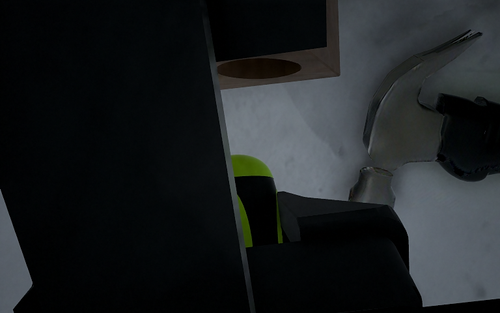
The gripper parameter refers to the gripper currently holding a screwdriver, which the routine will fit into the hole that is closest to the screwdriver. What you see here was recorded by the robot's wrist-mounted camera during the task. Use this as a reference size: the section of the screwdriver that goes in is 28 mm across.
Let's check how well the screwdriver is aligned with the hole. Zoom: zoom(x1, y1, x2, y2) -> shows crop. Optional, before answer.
zoom(100, 30, 300, 230)
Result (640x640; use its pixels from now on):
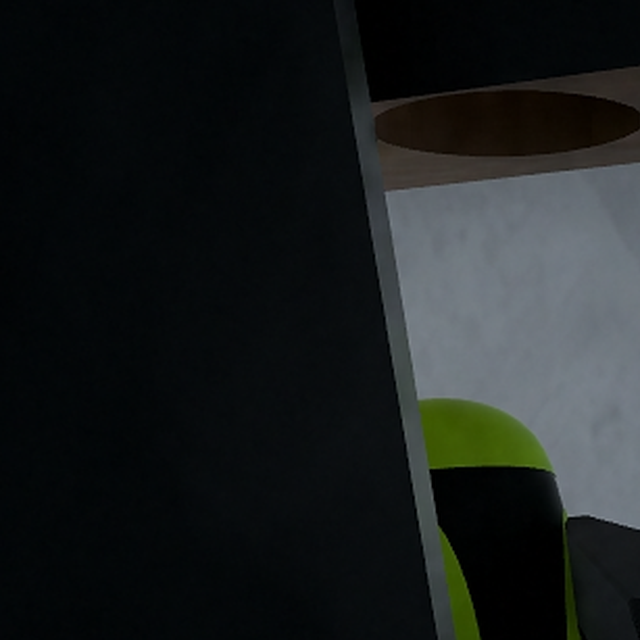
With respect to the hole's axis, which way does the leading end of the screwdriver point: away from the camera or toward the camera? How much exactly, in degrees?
8° away
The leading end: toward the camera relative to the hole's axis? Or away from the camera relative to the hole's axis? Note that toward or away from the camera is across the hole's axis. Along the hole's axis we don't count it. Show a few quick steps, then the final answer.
Leading end at [427, 401], hole at [505, 126]
Gap along the axis ≈ 28.7 mm
Pushed straight in, it lands at [422, 136]
Its miss has a component of 8.8 px away from the camera
Scale that way ≈ 2.21 px/mm
Offset = 8.8 / 2.21 = 4.0 mm
Final answer: away
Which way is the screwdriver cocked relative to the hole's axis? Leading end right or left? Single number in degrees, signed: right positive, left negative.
-4
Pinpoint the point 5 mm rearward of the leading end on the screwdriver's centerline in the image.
[431, 447]
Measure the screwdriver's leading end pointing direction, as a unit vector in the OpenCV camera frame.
[-0.10, -0.98, 0.20]
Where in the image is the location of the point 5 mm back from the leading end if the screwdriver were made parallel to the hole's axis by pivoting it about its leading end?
[428, 447]
